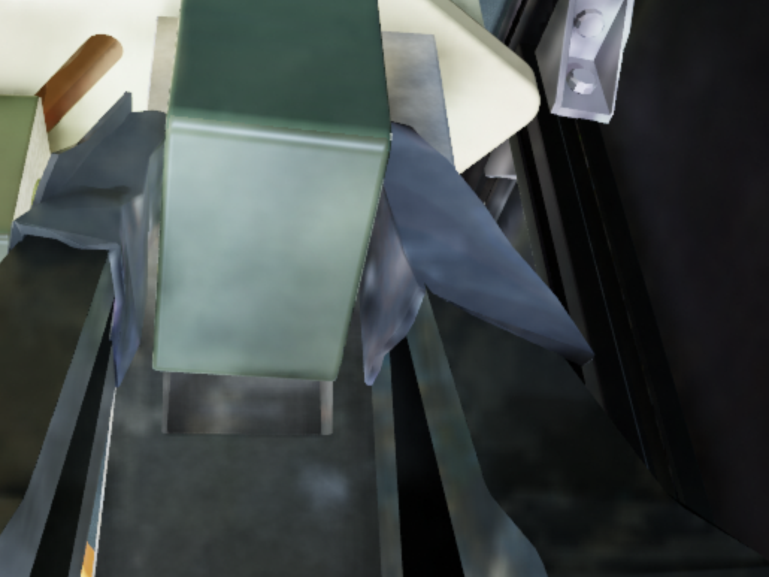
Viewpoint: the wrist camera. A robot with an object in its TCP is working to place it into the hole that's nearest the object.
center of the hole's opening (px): x=250, y=319
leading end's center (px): x=249, y=268
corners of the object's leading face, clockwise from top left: x=175, y=166, x=327, y=181, x=335, y=388, x=151, y=377
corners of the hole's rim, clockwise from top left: x=175, y=218, x=326, y=224, x=335, y=434, x=158, y=433
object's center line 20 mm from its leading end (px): x=265, y=146
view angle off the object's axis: 45°
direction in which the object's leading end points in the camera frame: [-0.19, 0.72, 0.67]
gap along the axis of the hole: 19 mm
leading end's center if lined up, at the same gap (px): x=255, y=229
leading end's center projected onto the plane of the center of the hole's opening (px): x=244, y=357

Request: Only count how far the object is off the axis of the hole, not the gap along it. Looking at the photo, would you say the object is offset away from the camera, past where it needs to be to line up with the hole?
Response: No

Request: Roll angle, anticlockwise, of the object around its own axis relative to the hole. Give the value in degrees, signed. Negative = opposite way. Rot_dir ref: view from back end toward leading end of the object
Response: -1

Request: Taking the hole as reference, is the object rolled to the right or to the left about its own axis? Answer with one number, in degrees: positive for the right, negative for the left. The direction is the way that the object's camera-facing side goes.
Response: -1

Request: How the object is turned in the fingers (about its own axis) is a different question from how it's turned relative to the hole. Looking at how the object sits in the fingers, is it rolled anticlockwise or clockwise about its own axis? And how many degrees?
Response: 1° clockwise

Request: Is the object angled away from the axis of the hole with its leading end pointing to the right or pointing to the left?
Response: left

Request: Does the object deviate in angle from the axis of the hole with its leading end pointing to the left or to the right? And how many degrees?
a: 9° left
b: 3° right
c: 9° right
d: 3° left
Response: d

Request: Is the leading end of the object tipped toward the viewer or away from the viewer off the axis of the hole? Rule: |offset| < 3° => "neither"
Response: toward

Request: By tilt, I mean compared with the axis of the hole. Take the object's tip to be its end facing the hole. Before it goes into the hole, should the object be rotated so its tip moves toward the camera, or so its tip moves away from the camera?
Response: It should be rotated so its tip moves away from the camera.

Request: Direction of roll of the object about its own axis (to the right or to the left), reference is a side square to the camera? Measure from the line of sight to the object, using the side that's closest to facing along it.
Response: right
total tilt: 5°
